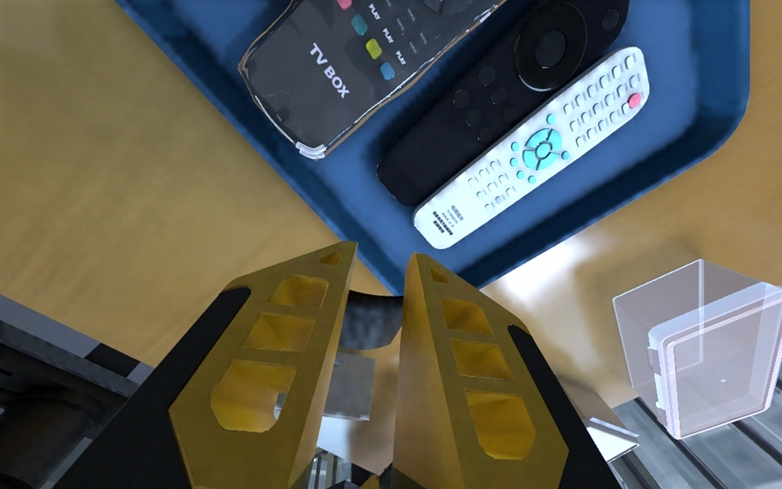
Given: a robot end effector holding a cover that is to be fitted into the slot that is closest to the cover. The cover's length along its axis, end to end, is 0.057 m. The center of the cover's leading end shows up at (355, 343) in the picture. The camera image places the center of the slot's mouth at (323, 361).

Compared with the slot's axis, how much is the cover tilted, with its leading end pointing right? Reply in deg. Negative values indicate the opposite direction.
9
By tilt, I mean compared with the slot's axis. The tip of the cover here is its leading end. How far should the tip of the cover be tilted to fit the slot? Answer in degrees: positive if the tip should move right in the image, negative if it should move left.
-9°
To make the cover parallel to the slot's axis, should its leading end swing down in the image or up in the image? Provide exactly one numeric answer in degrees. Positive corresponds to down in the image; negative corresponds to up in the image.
-2
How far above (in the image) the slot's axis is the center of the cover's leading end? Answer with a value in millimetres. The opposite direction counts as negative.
-10
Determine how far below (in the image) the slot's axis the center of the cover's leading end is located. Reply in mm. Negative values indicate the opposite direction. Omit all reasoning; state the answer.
10
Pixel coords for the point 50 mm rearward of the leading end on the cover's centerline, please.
(367, 303)
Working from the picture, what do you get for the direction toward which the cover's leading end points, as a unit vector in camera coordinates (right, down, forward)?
[-0.19, 0.60, 0.78]
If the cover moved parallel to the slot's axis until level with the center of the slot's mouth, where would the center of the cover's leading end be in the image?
(325, 375)
